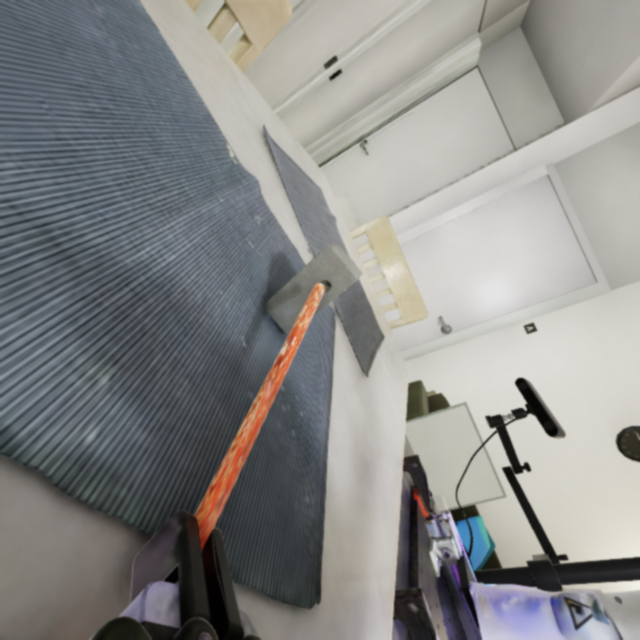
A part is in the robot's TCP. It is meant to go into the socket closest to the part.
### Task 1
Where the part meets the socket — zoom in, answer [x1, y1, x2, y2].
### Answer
[270, 230, 370, 330]
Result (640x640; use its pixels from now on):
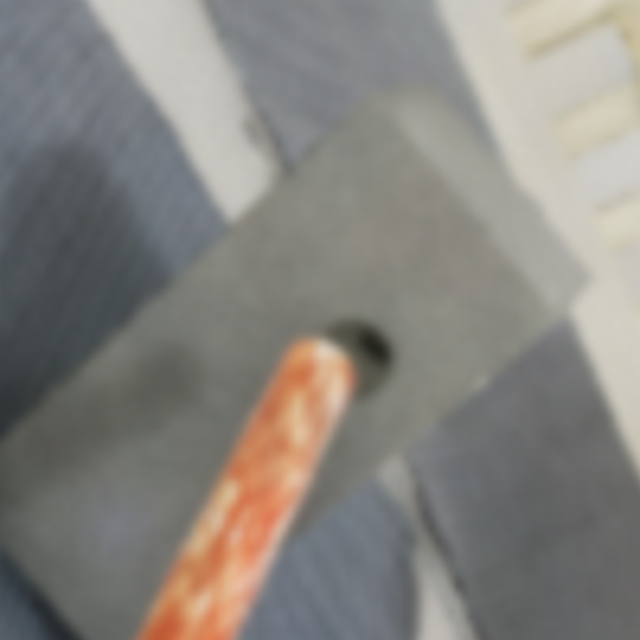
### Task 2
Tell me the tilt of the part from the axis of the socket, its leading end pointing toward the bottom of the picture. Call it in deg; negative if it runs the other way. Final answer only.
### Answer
-24.9
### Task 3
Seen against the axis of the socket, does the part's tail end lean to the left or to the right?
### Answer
Left
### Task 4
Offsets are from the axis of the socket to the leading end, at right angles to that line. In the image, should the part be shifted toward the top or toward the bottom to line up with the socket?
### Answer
Toward the bottom
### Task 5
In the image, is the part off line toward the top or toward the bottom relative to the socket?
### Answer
Toward the top
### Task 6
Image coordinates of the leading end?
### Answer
(320, 369)
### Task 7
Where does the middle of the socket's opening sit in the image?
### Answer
(352, 360)
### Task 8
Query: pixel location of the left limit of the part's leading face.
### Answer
(285, 366)
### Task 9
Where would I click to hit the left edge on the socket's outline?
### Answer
(312, 358)
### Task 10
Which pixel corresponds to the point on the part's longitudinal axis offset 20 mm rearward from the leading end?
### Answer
(267, 474)
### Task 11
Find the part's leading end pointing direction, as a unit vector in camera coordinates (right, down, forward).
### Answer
[0.28, -0.65, 0.70]
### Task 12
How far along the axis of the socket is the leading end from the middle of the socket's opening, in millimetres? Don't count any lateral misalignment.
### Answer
Can't tell exactly from this far: about 13 to 37 mm. A closer look would help.
